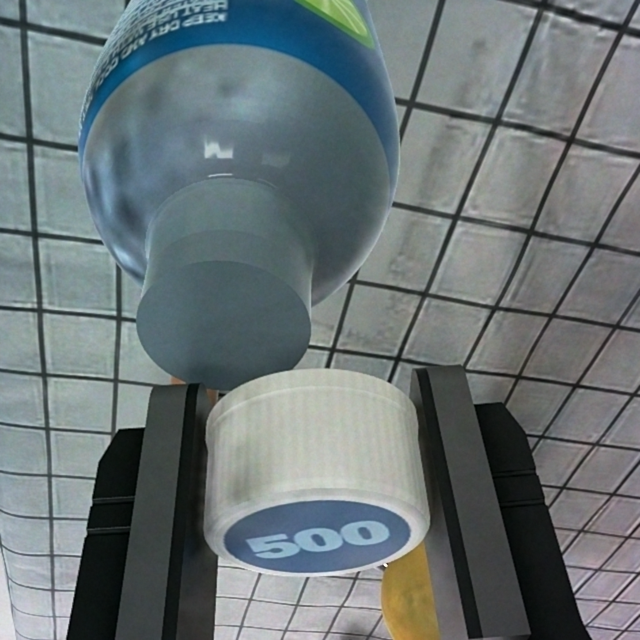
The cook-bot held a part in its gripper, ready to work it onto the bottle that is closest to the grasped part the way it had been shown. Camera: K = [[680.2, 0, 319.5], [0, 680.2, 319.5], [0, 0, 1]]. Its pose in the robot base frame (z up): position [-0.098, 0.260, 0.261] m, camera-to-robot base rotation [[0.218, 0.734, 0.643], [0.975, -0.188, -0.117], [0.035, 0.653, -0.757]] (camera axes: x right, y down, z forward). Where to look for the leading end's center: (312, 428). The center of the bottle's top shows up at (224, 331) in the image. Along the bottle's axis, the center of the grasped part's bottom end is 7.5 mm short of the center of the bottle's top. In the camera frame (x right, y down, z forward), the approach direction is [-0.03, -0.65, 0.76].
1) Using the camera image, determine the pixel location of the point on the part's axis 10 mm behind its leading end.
(315, 490)
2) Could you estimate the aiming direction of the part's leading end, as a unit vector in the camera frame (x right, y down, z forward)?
[-0.05, -0.77, 0.64]
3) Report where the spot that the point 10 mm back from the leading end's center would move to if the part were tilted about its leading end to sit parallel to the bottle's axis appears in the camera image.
(314, 484)
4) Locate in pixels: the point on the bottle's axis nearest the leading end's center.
(220, 367)
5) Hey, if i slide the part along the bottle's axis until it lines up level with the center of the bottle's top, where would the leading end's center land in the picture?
(311, 391)
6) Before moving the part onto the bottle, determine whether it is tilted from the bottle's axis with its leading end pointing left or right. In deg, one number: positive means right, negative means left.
-1
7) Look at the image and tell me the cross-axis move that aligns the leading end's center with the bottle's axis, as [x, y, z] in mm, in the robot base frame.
[-15.5, -9.3, 0.0]
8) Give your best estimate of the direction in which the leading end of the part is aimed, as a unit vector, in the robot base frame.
[-0.17, 0.02, -0.99]
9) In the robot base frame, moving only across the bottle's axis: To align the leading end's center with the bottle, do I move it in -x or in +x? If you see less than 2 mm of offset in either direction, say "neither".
-x
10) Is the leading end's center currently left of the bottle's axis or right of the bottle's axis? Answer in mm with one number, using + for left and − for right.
-13.3
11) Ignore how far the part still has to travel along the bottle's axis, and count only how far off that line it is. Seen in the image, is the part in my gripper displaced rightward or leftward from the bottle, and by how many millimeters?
Rightward, 13.3 mm
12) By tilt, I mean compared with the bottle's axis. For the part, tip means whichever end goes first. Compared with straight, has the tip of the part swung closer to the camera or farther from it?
closer
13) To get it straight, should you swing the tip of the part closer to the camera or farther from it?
farther
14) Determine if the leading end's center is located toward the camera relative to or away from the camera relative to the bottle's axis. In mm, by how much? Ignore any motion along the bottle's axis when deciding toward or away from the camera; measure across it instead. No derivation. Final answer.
12.2 mm away
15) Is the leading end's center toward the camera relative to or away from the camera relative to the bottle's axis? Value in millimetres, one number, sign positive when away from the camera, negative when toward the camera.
12.2
